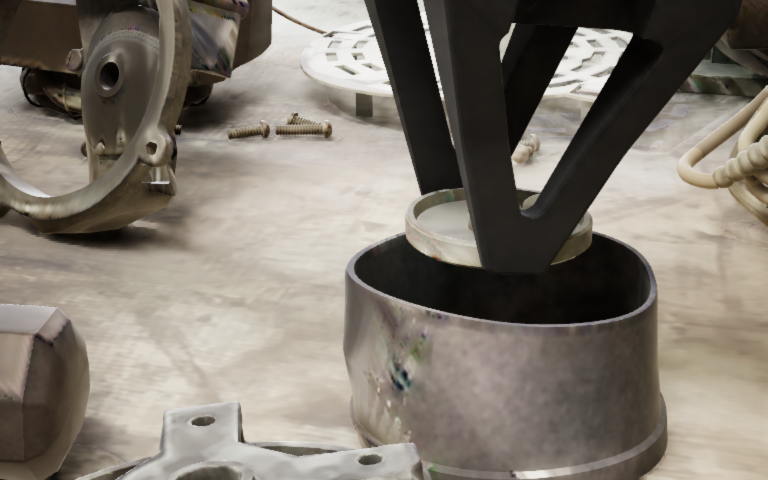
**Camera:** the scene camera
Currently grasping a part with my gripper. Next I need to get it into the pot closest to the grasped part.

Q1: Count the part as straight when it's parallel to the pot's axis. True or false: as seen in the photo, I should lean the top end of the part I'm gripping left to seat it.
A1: False
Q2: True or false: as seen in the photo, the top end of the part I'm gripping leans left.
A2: True
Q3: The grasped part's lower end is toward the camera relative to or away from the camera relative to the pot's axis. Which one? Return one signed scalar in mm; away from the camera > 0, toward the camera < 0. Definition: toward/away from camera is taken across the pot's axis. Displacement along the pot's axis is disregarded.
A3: -1
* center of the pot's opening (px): (505, 268)
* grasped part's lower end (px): (495, 238)
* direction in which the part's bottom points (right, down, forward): [-0.01, 0.94, 0.33]
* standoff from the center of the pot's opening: 8 mm
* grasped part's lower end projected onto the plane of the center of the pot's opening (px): (493, 268)
